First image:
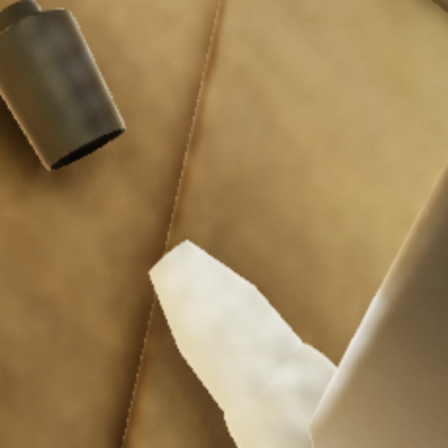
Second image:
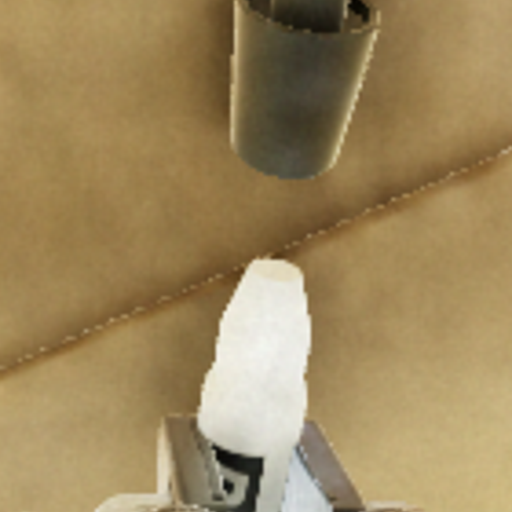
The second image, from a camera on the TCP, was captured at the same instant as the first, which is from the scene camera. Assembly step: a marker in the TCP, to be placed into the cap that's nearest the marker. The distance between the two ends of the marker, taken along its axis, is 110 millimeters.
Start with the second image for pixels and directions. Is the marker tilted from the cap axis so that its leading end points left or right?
Left
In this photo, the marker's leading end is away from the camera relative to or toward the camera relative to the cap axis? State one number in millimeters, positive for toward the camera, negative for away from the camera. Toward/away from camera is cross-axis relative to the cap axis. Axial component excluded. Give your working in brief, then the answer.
The second image: leading end at (275, 269), cap at (283, 148)
The first image: leading end at (169, 257), cap at (86, 148)
Let g be the gap along the axis, d the offset away from the second image's camera, and s the offset to the right in the second image
s ≈ 2.3 mm
In the second image it looks 18.4 mm out along the axis: 0.85 g - 0.52 d + 0.01 s = 18.4
In the first image it looks 19.8 mm out along the axis: 0.99 g + 0.1 d + 0.06 s = 19.8
Solving: g = 20.1 mm, d = -2.5 mm
Answer: 2.5
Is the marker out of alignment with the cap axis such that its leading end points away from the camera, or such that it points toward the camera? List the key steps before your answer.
Leading end at (275, 269)
30 mm back along its center line: (248, 432)
If it were straight, that would be at (245, 402)
The difference has a component of 33.4 px toward the camera
At about 4.33 px/mm, that's 33.4 / 4.33 = 7.7 mm
Its back end leans asin(7.7 / 30) = 15° that way, so its leading end points away from the camera
Answer: Away
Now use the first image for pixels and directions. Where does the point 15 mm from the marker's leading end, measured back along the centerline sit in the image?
(244, 352)
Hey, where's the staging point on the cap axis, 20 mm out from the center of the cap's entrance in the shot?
(150, 266)
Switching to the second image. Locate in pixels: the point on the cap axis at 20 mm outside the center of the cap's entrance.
(262, 256)
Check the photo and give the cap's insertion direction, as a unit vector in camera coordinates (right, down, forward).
[0.03, -0.75, -0.66]
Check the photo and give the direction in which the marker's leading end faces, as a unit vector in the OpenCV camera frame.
[0.05, -0.90, -0.44]
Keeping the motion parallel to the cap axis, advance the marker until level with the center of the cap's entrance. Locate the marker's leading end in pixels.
(297, 160)
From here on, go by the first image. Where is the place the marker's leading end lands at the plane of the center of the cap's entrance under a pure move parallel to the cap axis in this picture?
(102, 138)
